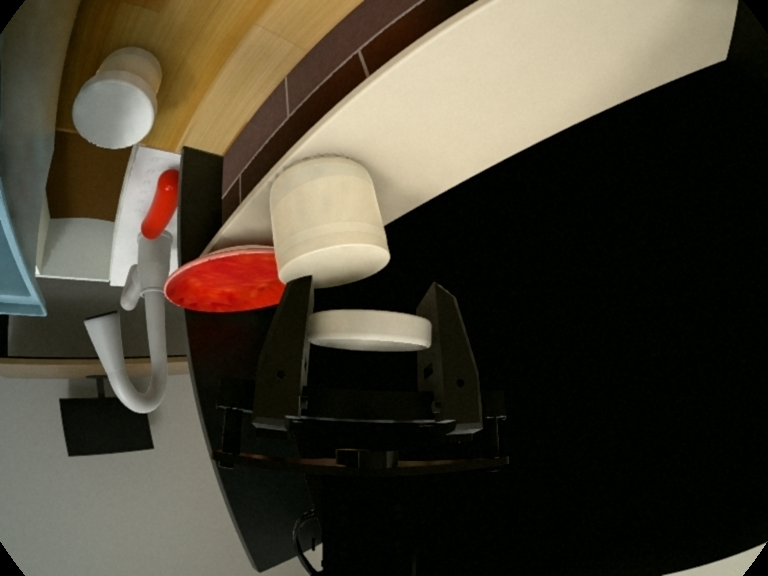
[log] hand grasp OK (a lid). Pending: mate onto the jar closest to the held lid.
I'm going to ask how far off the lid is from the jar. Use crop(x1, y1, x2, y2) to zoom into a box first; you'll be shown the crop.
crop(220, 210, 460, 450)
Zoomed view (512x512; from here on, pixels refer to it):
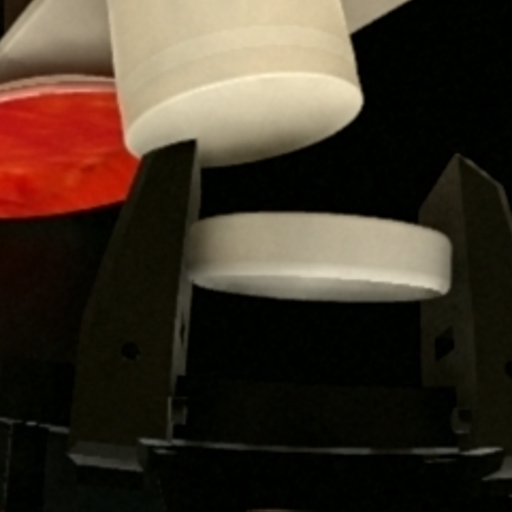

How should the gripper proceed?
Tilt the lid's rear end 15 degrees right, pivoting on its leading end. Shift the lid 8 mm left and 11 mm closer to the camera. Then slide it straight on.
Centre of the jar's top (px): (245, 128)
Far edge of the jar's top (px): (255, 161)
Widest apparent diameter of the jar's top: 240 px
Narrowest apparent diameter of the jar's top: 81 px
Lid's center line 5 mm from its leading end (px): (318, 268)
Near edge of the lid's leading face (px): (319, 213)
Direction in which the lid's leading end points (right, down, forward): [0.04, -0.96, 0.27]
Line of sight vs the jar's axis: 71 degrees
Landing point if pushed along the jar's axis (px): (297, 139)
